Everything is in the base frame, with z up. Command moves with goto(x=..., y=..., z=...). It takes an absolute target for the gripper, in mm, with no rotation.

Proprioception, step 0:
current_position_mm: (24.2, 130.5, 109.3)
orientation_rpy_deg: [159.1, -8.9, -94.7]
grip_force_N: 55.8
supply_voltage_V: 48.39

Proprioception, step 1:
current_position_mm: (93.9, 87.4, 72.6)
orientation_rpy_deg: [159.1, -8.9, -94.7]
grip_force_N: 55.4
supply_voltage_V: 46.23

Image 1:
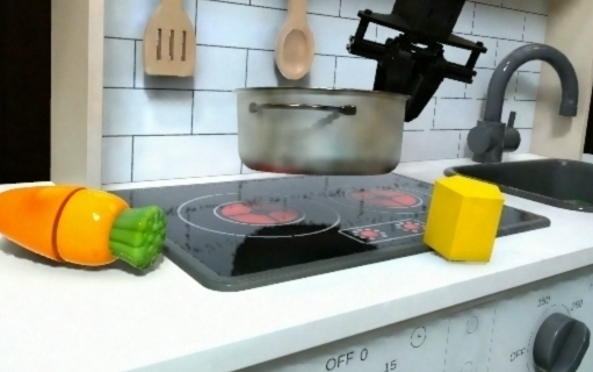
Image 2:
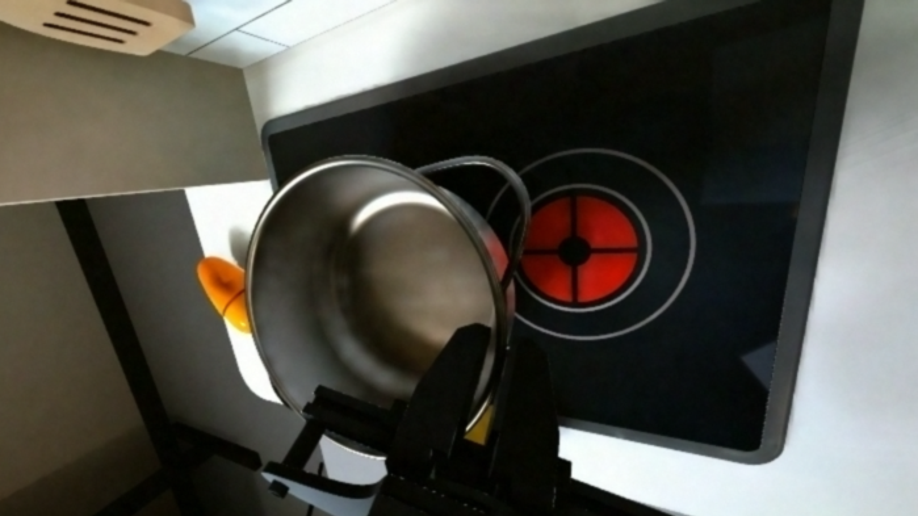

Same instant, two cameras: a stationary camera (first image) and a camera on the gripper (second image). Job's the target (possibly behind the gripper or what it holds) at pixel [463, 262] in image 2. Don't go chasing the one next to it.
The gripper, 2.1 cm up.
goto(x=93.9, y=87.4, z=93.6)
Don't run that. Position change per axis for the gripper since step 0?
(69.7, -43.1, -36.7)
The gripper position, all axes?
(93.9, 87.4, 72.6)
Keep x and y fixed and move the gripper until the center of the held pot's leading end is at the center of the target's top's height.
goto(x=93.9, y=87.4, z=44.3)
